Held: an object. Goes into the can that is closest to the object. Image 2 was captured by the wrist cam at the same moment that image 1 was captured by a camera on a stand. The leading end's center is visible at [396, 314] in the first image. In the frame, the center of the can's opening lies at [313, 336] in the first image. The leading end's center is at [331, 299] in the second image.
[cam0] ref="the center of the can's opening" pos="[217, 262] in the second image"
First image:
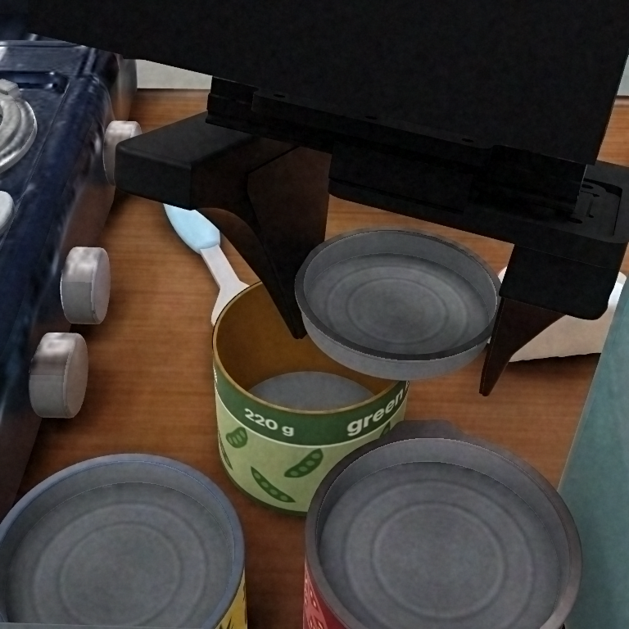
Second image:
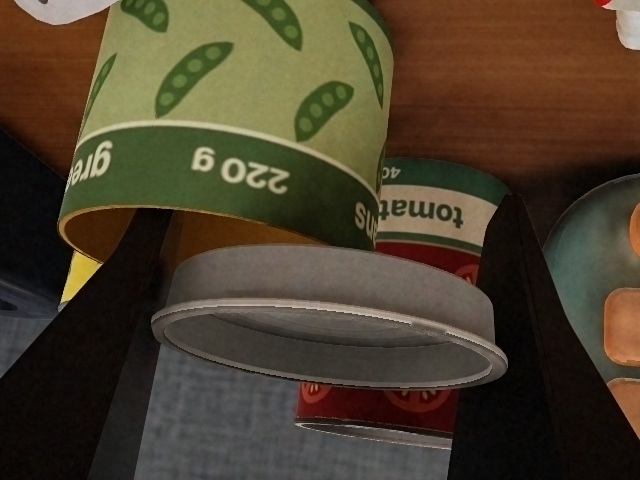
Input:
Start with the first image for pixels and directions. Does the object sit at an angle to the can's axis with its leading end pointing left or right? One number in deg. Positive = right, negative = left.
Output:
-1
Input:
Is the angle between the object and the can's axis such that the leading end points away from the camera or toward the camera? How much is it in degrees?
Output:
toward, 3°
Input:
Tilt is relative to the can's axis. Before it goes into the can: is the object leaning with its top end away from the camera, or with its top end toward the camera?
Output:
away
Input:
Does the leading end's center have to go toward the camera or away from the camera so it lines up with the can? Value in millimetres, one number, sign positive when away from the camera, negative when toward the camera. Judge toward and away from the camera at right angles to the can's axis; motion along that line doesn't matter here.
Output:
-5.6
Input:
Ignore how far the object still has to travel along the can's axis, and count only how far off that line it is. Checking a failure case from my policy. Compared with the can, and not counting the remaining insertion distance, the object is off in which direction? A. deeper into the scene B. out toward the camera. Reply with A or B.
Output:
A
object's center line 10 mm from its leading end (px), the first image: [399, 289]
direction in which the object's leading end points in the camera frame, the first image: [-0.05, 0.76, 0.65]
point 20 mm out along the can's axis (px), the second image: [199, 360]
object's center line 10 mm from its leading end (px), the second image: [326, 352]
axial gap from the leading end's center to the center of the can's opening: 6.7 mm
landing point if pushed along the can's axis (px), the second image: [336, 265]
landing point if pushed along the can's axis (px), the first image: [394, 329]
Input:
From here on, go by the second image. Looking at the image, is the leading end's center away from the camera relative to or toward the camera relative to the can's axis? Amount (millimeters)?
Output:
toward, 11.5 mm
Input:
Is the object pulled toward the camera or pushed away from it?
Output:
pulled
